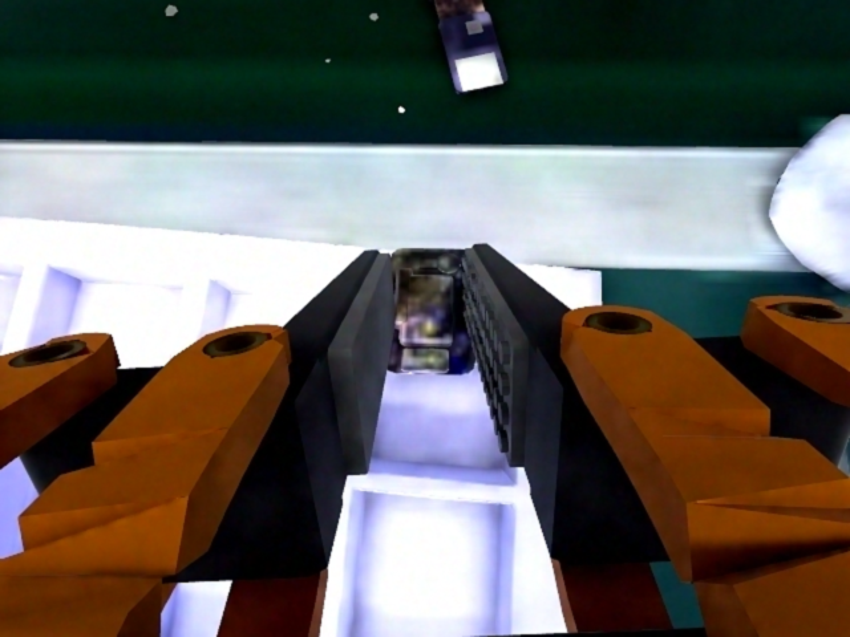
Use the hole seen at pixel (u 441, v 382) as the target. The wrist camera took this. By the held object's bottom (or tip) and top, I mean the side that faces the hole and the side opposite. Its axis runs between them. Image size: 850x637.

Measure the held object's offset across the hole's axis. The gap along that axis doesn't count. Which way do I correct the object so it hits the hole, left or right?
right
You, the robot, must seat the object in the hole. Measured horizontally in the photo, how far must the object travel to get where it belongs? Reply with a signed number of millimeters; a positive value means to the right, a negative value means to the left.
+3 mm
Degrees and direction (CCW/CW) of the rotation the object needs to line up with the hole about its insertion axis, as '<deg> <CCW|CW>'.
3 CW
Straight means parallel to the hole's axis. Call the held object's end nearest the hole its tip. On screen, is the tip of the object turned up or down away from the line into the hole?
down
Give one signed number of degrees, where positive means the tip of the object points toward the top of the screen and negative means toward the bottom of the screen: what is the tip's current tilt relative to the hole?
-9
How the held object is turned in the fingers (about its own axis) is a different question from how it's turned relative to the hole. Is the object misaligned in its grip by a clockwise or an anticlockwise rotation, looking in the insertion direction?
Clockwise
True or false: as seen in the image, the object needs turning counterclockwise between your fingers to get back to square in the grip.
True
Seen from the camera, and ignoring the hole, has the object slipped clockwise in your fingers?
Yes
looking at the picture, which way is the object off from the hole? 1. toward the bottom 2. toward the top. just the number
2
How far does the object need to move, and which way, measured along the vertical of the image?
22 mm toward the bottom
